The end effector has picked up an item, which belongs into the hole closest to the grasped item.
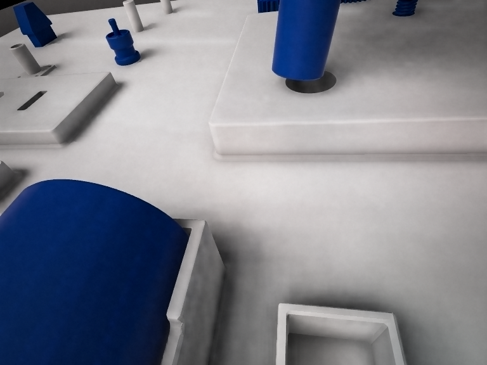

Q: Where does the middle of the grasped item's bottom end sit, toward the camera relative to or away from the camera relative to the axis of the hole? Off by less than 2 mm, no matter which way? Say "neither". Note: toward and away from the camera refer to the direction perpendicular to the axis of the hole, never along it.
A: Toward

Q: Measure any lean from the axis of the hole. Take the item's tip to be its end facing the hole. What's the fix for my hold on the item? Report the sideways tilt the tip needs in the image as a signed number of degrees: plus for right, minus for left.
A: 8.8°

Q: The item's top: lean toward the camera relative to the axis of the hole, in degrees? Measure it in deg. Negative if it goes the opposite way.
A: -10.4

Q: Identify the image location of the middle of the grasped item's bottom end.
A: (297, 72)

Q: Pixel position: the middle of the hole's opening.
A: (310, 80)

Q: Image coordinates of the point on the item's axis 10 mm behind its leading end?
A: (303, 37)

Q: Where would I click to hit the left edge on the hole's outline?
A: (285, 81)

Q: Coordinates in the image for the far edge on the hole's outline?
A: (310, 68)

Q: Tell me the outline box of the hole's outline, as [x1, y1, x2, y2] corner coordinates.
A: [285, 68, 336, 93]

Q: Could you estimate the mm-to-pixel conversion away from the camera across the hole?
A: 1.4

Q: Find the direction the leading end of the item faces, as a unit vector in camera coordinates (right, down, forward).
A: [-0.06, 0.78, 0.62]

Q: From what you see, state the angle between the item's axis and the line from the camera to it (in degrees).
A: 74.6

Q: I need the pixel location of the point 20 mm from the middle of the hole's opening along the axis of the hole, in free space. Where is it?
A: (314, 14)

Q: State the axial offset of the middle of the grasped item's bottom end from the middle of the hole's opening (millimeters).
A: 6

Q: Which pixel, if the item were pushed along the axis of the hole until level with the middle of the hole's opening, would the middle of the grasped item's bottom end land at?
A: (296, 89)
